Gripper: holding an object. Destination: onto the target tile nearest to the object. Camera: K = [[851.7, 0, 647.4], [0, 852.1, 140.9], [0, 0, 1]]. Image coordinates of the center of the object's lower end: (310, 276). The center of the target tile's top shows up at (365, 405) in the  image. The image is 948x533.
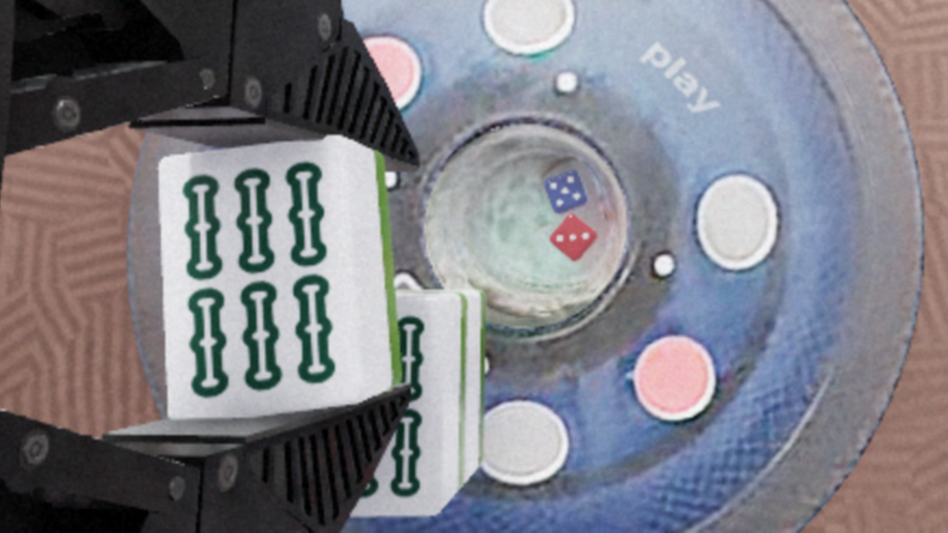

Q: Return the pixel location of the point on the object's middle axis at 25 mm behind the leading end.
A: (257, 276)
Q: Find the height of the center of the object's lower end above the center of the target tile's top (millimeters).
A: 20.5 mm
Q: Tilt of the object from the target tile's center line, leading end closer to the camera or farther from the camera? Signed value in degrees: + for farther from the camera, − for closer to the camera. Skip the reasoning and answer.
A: 0
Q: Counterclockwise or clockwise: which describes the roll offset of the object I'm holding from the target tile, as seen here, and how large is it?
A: Counterclockwise, 7°.
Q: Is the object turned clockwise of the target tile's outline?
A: No.
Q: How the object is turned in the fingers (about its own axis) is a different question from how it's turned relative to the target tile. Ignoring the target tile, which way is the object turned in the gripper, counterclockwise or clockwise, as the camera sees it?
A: It's turned counterclockwise in the gripper.
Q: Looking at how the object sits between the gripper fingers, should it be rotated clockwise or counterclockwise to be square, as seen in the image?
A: Clockwise
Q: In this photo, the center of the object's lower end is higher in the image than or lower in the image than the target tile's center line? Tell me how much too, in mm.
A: higher, 30.3 mm
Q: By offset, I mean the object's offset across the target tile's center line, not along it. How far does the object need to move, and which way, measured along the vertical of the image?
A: 30.3 mm toward the bottom
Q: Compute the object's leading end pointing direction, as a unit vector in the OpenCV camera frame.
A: [0.00, 0.15, 0.99]
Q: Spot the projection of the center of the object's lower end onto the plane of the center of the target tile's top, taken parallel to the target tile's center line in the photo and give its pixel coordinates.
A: (345, 275)
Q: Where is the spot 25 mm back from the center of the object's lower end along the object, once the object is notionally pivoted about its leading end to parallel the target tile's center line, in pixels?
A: (256, 278)
